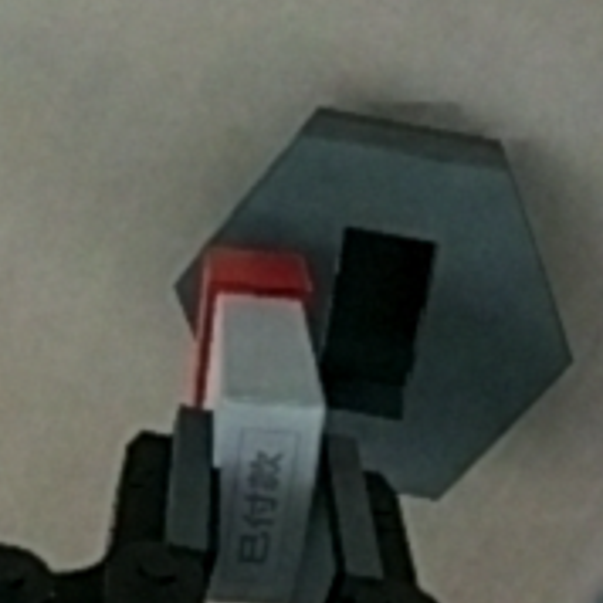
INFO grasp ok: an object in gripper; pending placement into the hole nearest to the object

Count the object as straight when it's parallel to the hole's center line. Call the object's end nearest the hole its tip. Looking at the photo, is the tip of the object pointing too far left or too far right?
It's pointing too far left.

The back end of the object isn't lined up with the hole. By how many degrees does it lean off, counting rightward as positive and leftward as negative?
+11°

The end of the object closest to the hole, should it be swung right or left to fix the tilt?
It should be swung right.

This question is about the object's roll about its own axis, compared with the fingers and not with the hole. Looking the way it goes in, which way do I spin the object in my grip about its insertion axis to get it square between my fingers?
Clockwise

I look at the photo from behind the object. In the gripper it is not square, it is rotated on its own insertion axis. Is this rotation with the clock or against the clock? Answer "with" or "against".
against

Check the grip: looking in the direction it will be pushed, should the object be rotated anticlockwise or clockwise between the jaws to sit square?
It should be rotated clockwise between the jaws.

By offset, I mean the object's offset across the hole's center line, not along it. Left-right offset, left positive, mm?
23.7 mm

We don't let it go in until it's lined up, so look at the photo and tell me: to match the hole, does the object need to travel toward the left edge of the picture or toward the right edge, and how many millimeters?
Toward the right edge, 23.7 mm

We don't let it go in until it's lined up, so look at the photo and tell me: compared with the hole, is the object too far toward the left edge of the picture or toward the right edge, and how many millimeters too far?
Toward the left edge, 23.7 mm

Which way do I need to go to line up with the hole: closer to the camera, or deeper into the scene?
Closer to the camera.

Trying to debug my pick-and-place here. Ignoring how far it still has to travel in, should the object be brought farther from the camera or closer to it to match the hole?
Closer

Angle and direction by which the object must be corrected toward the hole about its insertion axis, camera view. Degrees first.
2° clockwise
